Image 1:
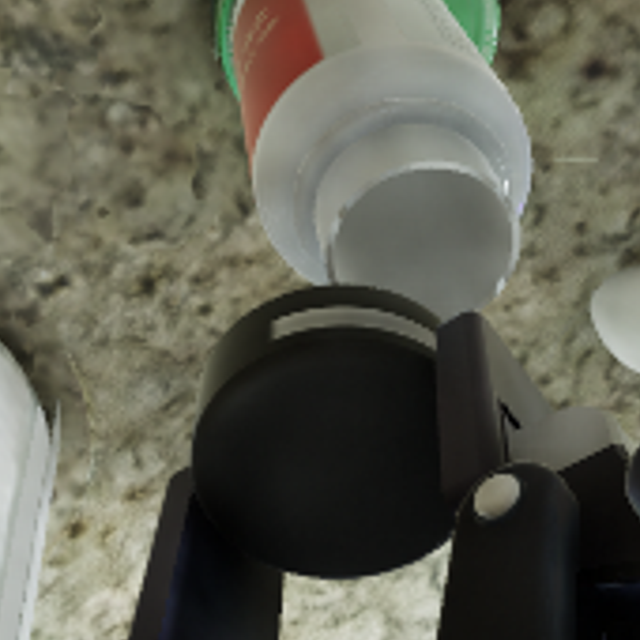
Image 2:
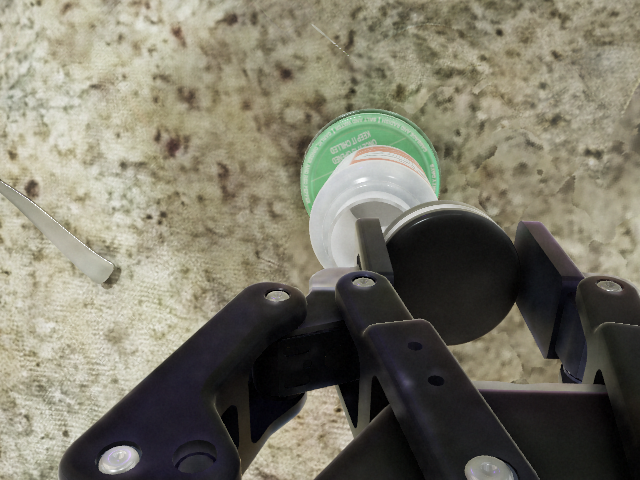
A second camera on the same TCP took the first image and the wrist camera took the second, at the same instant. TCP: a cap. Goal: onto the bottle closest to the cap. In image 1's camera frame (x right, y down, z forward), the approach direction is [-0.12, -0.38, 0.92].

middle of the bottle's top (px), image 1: (423, 250)
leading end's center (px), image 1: (337, 400)
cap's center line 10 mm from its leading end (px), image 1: (340, 449)
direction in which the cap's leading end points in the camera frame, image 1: [-0.02, -0.38, 0.93]
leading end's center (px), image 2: (440, 265)
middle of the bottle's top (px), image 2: (374, 244)
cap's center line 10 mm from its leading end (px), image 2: (446, 276)
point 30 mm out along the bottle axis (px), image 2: (372, 270)
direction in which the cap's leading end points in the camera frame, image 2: [0.03, -0.29, 0.96]
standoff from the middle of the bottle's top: 21 mm
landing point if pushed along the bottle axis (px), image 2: (434, 247)
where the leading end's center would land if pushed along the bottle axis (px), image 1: (319, 315)
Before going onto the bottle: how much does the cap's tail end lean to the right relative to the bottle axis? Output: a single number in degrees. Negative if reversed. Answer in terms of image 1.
-5
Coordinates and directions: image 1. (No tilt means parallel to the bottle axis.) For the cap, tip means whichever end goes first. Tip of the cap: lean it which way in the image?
Left
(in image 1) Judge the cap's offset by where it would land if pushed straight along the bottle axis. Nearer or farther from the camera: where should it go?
nearer
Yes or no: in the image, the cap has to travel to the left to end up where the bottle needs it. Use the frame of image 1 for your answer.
No
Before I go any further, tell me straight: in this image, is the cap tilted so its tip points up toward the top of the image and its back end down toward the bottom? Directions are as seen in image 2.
Yes
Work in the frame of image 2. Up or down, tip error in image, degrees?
Up 3°
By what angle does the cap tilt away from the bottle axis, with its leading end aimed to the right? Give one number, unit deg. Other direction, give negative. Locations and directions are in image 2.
-5
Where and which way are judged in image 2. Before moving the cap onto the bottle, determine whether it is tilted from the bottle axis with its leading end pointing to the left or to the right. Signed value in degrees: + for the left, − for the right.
5
